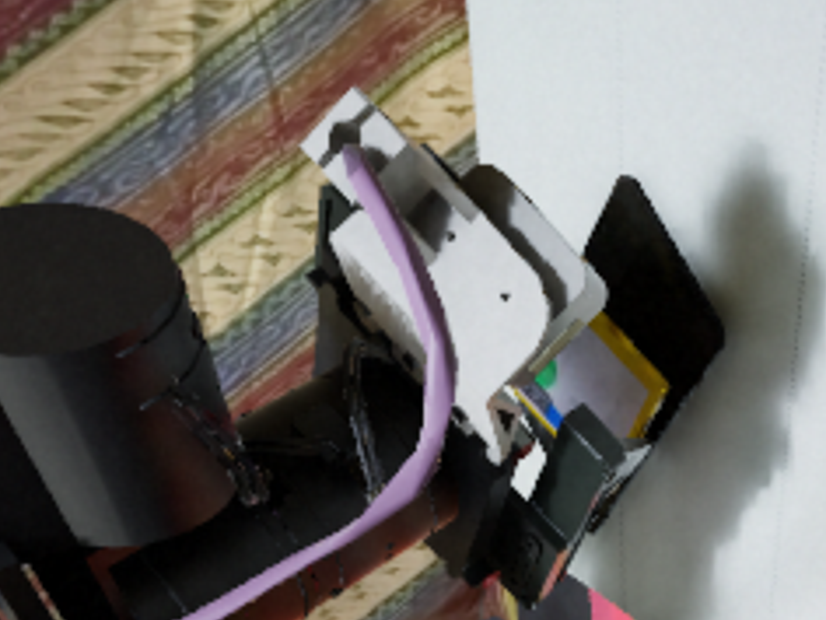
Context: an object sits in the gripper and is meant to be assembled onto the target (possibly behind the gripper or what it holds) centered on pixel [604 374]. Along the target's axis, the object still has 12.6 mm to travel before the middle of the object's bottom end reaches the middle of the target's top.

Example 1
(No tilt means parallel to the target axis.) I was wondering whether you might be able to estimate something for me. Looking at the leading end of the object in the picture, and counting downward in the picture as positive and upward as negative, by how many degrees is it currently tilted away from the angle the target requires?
-13°
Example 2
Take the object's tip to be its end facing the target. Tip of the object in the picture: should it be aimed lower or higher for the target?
lower
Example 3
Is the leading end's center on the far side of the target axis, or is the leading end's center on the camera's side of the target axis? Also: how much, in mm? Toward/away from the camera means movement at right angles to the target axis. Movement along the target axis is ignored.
Unclear from this view: probably between 13.0 mm to the camera's side and 2.0 mm to the camera's side. I'd look again from closer, or from another side.
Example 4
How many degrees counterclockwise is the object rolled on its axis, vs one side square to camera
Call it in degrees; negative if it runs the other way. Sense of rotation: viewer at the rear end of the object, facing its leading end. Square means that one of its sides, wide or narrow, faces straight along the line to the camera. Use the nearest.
19
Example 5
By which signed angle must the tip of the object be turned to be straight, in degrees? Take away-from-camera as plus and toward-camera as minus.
-2°
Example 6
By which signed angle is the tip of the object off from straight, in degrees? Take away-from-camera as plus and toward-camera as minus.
+2°
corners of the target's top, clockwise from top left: (621, 164), (725, 340), (591, 537), (509, 401)
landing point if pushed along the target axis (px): (611, 372)
